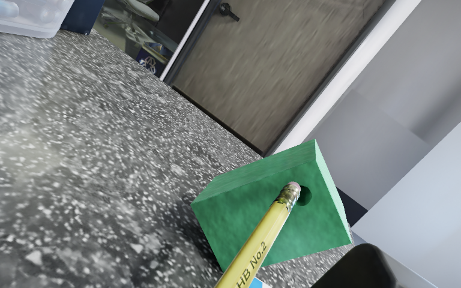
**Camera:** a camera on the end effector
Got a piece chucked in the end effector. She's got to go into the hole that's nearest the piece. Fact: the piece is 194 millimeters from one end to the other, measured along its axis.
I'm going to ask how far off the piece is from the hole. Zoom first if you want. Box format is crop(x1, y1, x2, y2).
crop(230, 150, 330, 250)
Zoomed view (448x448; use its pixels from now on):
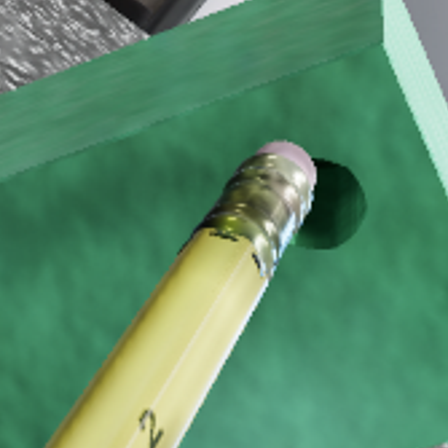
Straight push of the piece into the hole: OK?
Not yet. Swing the piece's rear end 11° right and 6° closer to the camera, pivoting on its leading end. Shift the piece 3.1 mm right and 4.9 mm farther from the camera. Then slide it straight in.
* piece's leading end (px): (285, 168)
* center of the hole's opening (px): (315, 204)
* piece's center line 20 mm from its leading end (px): (222, 269)
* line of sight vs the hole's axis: 22°
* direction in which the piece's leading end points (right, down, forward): [0.44, -0.30, 0.85]
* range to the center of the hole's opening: 14.1 cm
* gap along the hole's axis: 4.3 mm
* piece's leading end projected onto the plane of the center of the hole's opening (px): (288, 152)
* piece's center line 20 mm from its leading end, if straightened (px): (272, 256)
